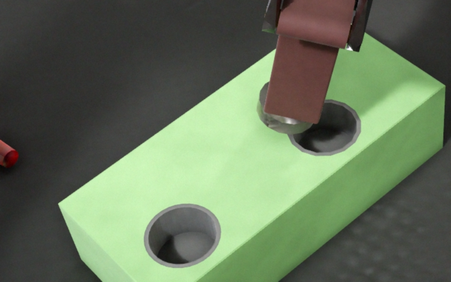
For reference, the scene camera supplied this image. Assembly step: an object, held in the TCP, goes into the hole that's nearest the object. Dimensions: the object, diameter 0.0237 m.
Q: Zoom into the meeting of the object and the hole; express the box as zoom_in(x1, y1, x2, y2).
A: zoom_in(160, 0, 410, 250)
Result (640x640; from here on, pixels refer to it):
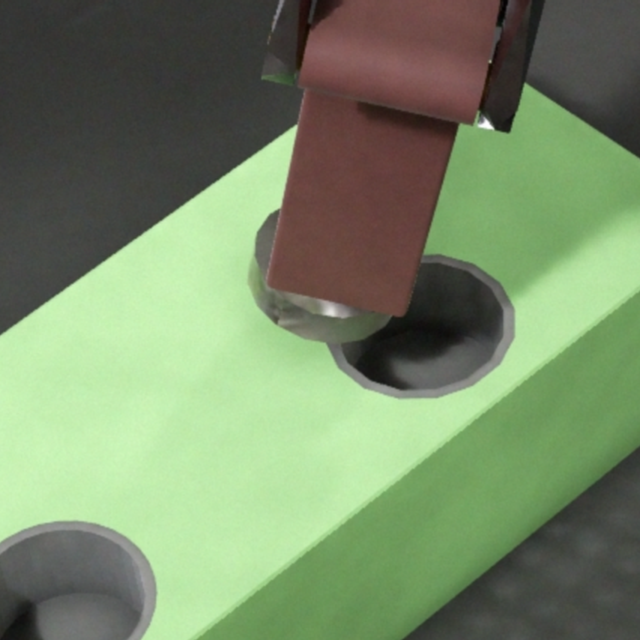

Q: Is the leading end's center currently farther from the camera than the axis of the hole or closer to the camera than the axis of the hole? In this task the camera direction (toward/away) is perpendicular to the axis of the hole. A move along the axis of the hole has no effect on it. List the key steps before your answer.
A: Leading end at [323, 282], hole at [419, 325]
Gap along the axis ≈ 10.8 mm
Pushed straight in, it lands at [329, 328]
Its miss has a component of 6.7 px farther from the camera
Scale that way ≈ 4.82 px/mm
Offset = 6.7 / 4.82 = 1.4 mm
Answer: farther

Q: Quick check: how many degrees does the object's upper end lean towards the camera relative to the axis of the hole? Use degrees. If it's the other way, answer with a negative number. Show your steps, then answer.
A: Leading end at [323, 282]
10 mm back along its center line: [336, 240]
If it were straight, that would be at [317, 239]
The difference has a component of 1.8 px closer to the camera
At about 4.85 px/mm, that's 1.8 / 4.85 = 0.4 mm
Its upper end leans asin(0.4 / 10) = 2° that way, so its leading end points farther from the camera
Answer: 2

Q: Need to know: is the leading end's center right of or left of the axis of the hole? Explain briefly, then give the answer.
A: Leading end at [323, 282], hole at [419, 325]
Gap along the axis ≈ 10.8 mm
Pushed straight in, it lands at [329, 328]
Its miss has a component of 90.6 px left
Scale that way ≈ 6.39 px/mm
Offset = 90.6 / 6.39 = 14.2 mm
Answer: left

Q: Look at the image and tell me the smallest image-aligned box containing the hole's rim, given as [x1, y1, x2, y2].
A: [336, 262, 503, 389]

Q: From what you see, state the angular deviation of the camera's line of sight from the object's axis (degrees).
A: 42

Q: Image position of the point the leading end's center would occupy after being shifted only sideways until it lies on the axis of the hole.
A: [415, 279]

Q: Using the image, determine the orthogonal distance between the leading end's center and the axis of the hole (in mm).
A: 14.3
